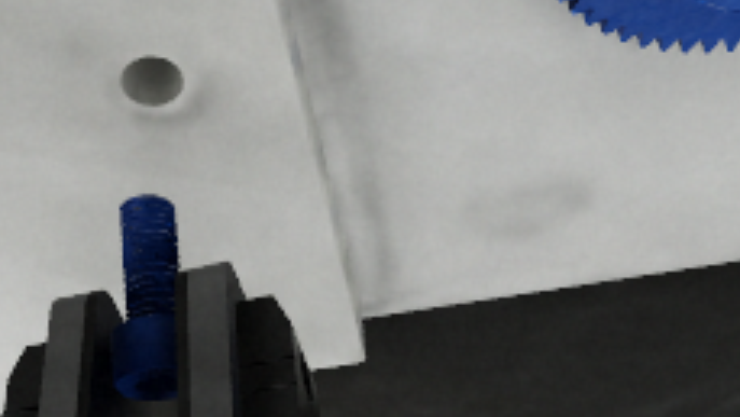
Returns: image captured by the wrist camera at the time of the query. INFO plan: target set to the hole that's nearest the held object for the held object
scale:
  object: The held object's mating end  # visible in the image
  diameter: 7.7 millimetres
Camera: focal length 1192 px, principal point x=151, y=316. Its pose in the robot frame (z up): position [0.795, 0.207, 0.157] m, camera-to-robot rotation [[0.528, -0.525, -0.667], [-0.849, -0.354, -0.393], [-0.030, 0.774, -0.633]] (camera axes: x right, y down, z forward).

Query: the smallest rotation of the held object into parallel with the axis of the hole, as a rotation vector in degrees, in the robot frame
[-13, 11, 0]

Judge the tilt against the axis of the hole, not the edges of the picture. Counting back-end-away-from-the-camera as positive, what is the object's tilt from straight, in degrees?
16 degrees

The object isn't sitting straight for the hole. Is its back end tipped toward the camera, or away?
Away

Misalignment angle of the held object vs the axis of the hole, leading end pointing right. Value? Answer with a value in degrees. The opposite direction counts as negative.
-6

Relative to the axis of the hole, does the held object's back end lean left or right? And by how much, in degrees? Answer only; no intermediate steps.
right, 6°

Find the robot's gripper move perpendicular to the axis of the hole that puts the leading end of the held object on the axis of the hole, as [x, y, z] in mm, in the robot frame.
[4.6, 2.8, 0.0]

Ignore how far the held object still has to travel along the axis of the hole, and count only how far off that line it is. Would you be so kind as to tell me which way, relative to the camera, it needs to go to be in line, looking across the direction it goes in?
Toward the camera

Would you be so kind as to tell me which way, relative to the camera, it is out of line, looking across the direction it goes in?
Away from the camera

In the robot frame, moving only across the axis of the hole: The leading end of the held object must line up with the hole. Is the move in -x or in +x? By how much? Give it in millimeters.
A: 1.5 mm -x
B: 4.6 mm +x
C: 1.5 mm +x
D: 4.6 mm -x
B

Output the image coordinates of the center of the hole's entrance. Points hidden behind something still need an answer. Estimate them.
x=152, y=82

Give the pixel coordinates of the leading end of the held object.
x=147, y=207

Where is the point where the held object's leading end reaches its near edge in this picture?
x=148, y=193

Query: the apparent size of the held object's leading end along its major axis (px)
56 px

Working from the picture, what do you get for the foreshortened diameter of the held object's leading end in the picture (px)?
27 px

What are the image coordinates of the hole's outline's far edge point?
x=151, y=106

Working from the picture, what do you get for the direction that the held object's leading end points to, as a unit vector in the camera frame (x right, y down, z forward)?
[-0.06, -0.92, 0.40]

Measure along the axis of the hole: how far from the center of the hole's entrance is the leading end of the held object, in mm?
20.2 mm

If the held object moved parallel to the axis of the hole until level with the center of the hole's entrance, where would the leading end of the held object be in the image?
x=151, y=110

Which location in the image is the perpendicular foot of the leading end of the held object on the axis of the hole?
x=147, y=179
